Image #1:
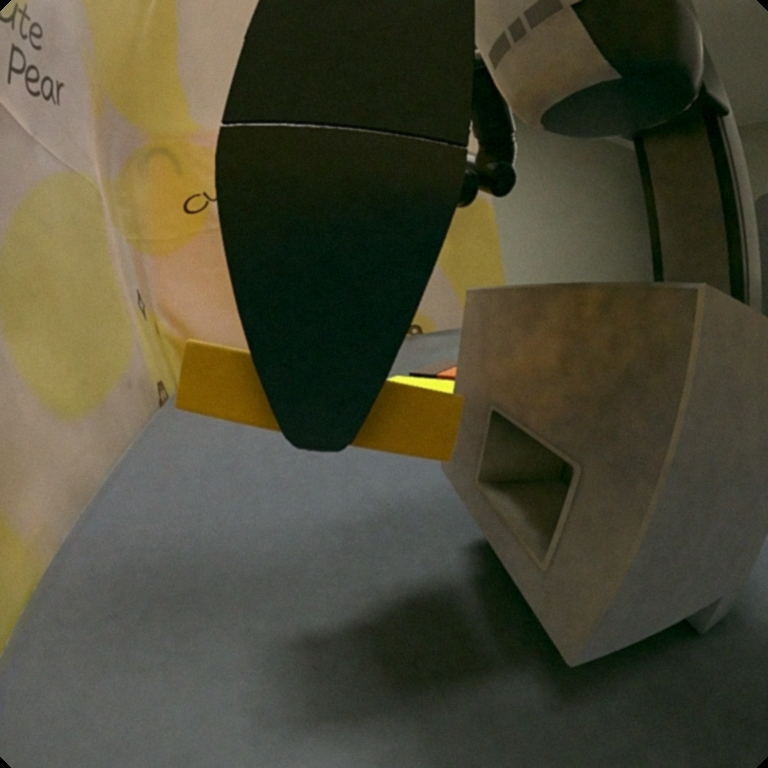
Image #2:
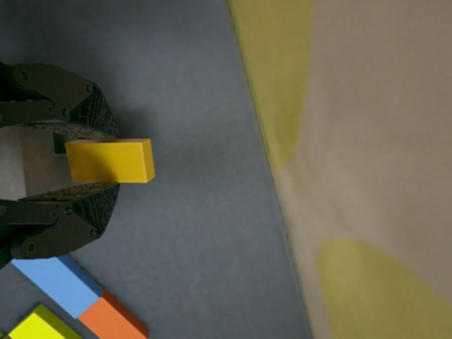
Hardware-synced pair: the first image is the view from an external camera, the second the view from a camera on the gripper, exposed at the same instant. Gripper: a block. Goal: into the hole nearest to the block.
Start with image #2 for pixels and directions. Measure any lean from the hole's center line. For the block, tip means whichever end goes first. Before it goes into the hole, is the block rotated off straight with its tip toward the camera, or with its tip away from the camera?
It's rotated with its tip away from the camera.

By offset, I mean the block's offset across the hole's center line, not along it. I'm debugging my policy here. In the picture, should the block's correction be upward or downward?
Upward

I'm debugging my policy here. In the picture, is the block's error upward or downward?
Downward

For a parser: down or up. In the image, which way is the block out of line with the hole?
down

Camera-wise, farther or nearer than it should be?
Nearer

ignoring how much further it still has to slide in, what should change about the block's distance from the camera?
make it farther

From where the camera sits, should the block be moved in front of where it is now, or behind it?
behind

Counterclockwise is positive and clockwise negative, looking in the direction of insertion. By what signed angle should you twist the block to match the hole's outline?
-11°

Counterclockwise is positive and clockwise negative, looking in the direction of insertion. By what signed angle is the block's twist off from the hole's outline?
+11°

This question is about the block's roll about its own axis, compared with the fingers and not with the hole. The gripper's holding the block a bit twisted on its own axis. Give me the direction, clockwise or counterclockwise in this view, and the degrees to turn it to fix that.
Clockwise, 14°

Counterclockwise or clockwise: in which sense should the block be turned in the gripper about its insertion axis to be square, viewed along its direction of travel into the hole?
Clockwise
